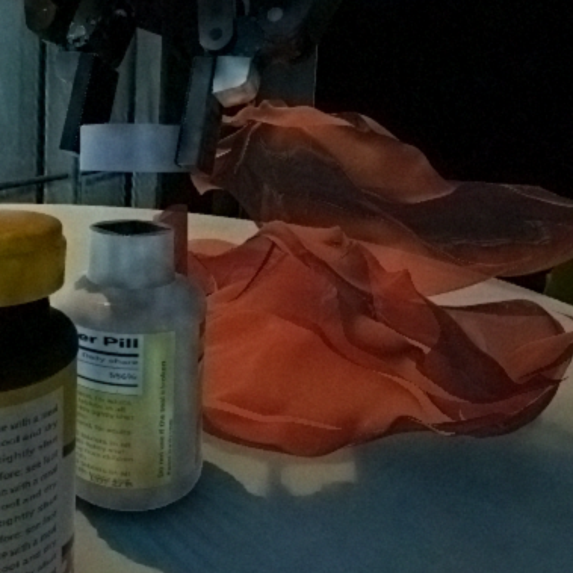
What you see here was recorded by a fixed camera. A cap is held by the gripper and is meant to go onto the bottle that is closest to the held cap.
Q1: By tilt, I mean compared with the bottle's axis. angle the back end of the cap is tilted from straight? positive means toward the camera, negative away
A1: -4°
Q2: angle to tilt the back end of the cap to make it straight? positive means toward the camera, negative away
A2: +4°
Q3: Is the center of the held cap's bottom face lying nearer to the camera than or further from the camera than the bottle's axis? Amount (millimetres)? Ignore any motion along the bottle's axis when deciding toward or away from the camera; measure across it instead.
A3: Can't tell exactly from this view: somewhere between 11.0 mm nearer and 1.0 mm further. I'd look again from closer, or from another side.
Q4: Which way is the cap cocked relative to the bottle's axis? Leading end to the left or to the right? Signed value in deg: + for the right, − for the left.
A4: 0
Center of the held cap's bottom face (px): (135, 170)
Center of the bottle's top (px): (131, 227)
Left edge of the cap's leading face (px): (80, 169)
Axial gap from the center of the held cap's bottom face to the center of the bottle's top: 21.2 mm
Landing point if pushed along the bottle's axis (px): (134, 228)
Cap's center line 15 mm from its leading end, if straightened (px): (136, 128)
